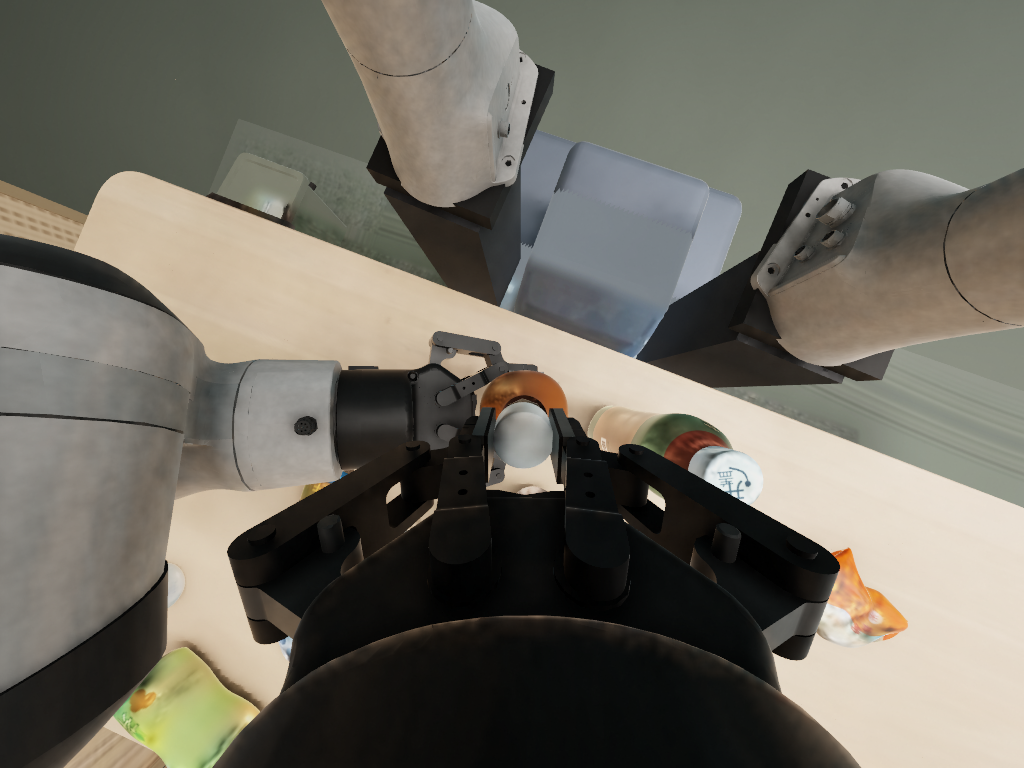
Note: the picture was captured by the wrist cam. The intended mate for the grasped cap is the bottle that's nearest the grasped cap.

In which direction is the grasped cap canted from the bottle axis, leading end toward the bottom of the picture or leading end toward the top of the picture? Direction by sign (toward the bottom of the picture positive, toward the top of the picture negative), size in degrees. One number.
-16
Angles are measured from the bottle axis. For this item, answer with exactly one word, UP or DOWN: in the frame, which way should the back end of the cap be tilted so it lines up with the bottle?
UP
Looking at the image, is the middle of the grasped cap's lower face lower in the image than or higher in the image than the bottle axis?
Lower
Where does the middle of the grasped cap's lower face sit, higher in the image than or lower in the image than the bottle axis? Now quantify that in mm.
Lower, 3.4 mm
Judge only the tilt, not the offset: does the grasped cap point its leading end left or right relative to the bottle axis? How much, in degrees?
Left, 1 degree
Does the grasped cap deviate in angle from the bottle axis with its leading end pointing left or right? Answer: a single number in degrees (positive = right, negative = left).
-1
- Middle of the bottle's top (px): [523, 420]
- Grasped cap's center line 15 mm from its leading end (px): [523, 439]
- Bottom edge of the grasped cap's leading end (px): [522, 453]
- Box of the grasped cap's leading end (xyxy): [495, 401, 550, 453]
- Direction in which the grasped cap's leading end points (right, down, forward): [0.02, -0.24, 0.97]
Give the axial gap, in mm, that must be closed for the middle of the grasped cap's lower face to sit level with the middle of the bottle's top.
Hard to tell from nearly end-on: roughly 1 to 19 mm. A side view would help.
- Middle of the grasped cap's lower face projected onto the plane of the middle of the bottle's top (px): [522, 426]
